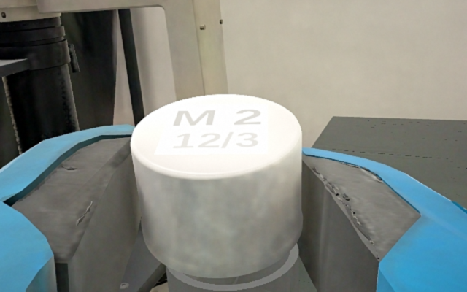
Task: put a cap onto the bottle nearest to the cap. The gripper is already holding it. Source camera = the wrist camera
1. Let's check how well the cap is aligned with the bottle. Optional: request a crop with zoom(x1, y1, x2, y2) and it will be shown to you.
zoom(50, 12, 330, 292)
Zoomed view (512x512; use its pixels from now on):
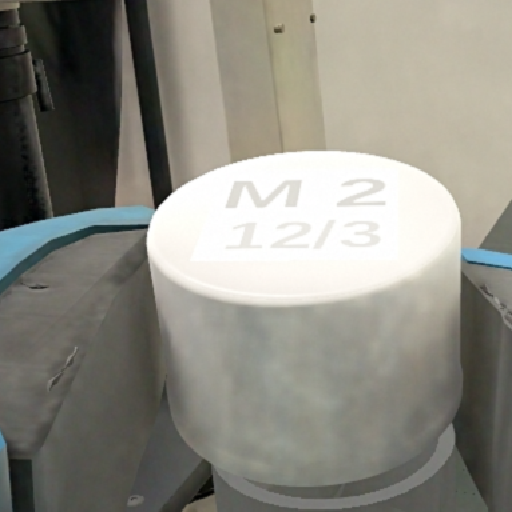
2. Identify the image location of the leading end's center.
[315, 378]
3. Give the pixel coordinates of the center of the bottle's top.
[332, 434]
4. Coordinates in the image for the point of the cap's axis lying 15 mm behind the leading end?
[309, 290]
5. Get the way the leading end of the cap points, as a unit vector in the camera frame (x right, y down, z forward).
[0.05, 0.86, 0.51]
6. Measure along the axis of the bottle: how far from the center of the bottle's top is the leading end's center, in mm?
8.2 mm
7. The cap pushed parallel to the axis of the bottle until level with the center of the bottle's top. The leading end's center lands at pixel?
[319, 428]
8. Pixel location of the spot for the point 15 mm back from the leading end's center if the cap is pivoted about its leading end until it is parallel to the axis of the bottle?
[308, 280]
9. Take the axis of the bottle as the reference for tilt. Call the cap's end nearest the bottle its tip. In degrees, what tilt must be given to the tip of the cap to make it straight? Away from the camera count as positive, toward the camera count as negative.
-11.1°
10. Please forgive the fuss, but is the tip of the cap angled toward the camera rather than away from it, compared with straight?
No
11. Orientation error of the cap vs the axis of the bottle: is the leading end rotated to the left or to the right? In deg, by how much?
0.1° left
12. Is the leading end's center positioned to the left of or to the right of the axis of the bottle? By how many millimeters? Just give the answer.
1.7 mm left
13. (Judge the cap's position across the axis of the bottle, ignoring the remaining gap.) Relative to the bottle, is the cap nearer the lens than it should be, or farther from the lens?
Farther
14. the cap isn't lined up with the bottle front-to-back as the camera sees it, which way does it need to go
forward, toward the camera
